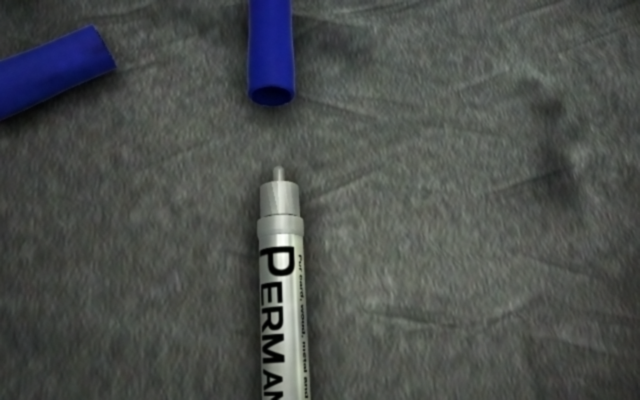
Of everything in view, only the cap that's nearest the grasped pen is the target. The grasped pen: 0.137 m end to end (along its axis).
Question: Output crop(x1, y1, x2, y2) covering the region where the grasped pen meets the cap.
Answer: crop(120, 60, 430, 370)
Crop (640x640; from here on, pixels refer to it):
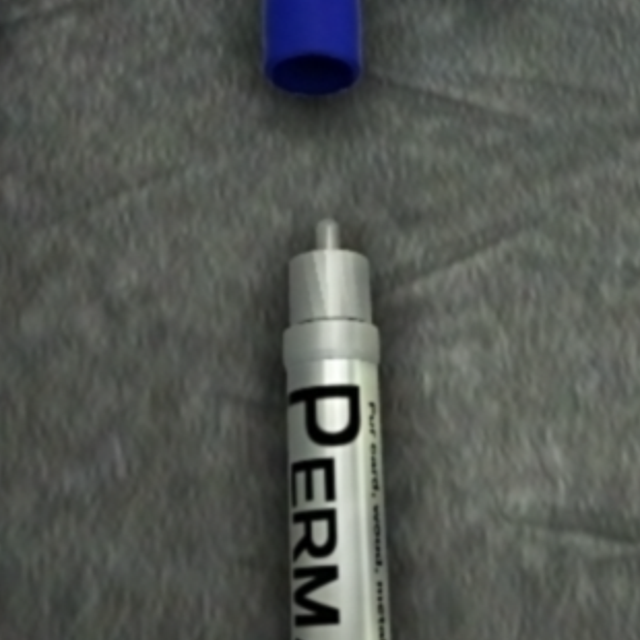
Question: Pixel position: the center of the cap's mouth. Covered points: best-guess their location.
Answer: [312, 75]
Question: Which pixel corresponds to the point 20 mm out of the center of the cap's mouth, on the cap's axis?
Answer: [314, 184]
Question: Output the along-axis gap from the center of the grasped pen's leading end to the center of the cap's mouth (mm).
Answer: 26.0 mm
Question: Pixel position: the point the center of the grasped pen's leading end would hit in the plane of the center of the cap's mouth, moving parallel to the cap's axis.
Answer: [324, 75]
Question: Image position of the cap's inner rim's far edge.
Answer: [313, 94]
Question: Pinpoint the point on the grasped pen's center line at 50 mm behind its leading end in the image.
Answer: [338, 531]
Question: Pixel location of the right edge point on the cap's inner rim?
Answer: [354, 75]
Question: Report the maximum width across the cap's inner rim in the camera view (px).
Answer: 84 px
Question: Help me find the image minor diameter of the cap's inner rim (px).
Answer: 40 px
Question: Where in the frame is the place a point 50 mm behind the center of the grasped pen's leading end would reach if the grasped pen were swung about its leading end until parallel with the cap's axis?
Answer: [333, 533]
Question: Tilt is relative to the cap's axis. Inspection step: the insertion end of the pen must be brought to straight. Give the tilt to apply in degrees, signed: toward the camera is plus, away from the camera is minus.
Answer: 3.1°
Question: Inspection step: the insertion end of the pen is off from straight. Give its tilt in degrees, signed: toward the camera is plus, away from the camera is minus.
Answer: -3.1°
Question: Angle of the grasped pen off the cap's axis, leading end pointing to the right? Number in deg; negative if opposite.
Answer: -0.7
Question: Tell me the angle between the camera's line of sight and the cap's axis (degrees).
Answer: 62.3°
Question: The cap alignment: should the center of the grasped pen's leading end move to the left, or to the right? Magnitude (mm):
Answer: Left, 2.0 mm
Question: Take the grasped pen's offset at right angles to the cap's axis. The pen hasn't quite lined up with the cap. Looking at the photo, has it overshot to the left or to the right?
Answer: It has overshot to the right.
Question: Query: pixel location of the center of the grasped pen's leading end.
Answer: [327, 219]
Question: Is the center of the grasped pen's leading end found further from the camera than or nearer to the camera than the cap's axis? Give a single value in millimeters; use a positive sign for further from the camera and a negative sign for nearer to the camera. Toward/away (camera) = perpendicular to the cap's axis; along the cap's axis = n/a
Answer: 0.1
